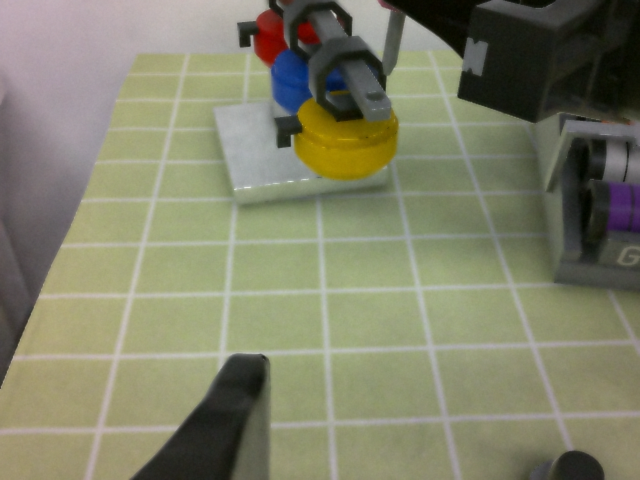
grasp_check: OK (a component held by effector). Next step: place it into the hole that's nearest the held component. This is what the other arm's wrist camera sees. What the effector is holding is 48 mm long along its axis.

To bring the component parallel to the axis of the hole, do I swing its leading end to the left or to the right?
right
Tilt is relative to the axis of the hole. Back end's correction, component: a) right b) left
b
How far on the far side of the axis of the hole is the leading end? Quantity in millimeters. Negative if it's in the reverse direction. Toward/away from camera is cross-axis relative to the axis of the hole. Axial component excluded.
-1
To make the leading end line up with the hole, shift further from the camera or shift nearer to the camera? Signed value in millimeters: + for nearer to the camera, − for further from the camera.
-1
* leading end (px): (386, 74)
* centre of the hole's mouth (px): (375, 95)
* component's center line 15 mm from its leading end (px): (394, 35)
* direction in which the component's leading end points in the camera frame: [-0.11, 0.77, 0.63]
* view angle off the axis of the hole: 62°
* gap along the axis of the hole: 9 mm
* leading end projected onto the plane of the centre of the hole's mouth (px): (385, 97)
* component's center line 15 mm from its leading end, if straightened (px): (389, 35)
